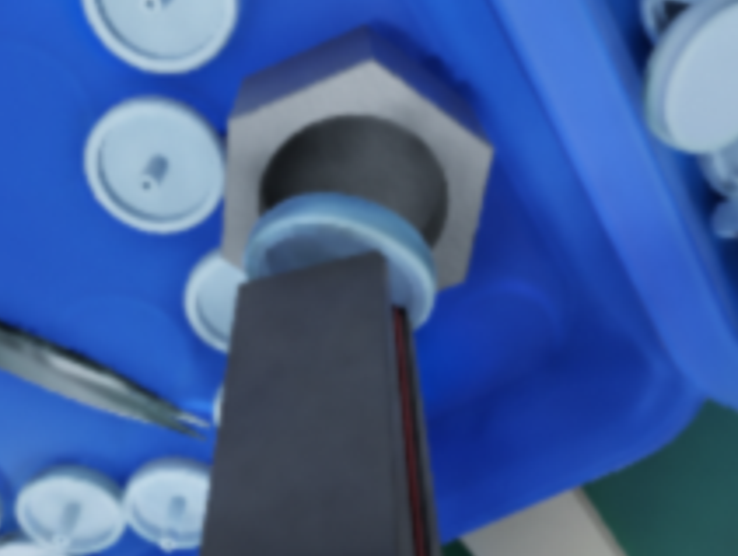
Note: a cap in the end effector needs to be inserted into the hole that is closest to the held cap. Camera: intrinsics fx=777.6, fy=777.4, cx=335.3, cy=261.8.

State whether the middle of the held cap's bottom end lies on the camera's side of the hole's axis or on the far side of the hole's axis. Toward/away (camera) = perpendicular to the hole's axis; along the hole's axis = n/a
Camera's side
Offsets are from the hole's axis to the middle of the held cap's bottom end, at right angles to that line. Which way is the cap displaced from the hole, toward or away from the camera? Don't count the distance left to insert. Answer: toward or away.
toward
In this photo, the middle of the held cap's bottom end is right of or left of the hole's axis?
Left
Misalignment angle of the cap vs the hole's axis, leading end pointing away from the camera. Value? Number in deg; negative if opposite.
-20
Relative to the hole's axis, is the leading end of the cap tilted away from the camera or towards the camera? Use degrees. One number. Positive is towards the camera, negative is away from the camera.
20
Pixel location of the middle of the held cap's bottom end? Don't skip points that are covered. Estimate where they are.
[344, 258]
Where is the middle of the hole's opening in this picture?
[353, 206]
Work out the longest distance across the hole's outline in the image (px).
192 px
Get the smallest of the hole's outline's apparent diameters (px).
174 px
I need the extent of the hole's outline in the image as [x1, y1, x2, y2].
[257, 113, 449, 289]
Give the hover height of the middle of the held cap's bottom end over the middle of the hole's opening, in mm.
24.1 mm
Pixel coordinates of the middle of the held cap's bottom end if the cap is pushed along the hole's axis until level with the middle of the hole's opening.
[341, 201]
